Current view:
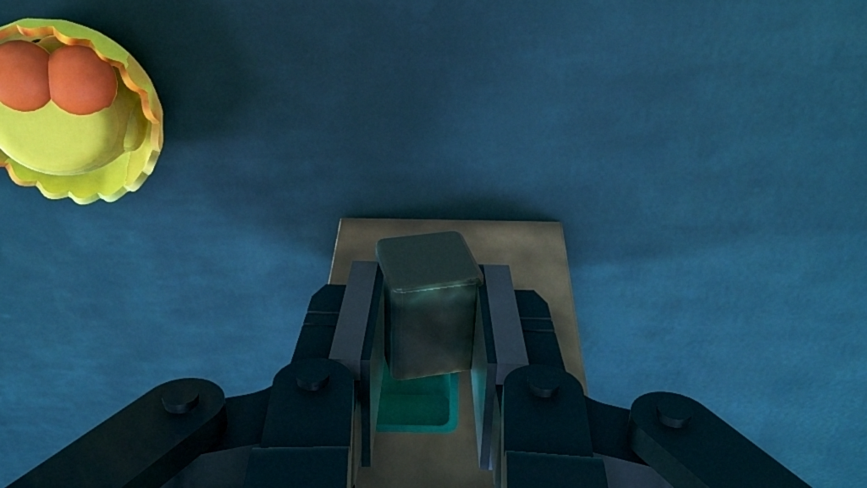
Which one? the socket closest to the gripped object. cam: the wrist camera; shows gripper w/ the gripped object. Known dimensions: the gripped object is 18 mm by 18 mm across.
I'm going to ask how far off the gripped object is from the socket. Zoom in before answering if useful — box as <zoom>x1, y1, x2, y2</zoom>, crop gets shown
<zoom>310, 180, 560, 430</zoom>
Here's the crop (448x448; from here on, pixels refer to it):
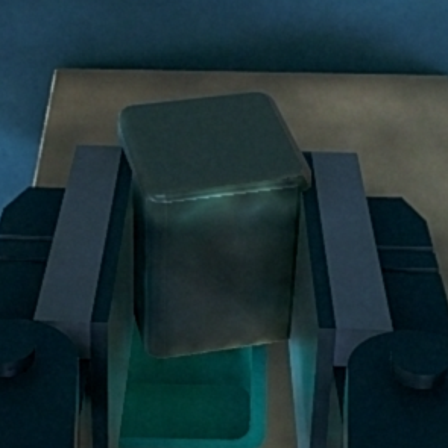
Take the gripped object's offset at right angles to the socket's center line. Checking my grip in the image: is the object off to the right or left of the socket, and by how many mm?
Right, 4 mm
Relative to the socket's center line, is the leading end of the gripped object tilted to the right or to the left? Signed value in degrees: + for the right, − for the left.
-2
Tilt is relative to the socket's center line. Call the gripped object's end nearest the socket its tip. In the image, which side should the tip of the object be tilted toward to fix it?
Right
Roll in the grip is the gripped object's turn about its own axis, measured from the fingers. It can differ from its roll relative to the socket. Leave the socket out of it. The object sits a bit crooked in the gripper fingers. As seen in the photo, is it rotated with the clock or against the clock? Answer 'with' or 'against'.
against
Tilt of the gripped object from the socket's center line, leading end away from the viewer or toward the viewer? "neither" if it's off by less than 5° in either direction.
toward
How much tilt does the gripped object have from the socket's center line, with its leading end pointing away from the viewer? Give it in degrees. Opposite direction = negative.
-7
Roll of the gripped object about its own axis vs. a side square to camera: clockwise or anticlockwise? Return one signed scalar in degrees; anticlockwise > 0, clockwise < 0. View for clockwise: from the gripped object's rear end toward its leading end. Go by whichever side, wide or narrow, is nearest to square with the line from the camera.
15
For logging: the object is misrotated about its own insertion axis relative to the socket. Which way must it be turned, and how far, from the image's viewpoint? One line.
clockwise 15 degrees
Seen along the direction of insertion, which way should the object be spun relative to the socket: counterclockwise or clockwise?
It should be spun clockwise.
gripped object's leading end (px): (207, 301)
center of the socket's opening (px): (172, 374)
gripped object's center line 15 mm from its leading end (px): (210, 197)
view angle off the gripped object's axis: 50°
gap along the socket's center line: 13 mm
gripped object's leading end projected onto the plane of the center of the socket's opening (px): (207, 373)
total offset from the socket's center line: 4 mm
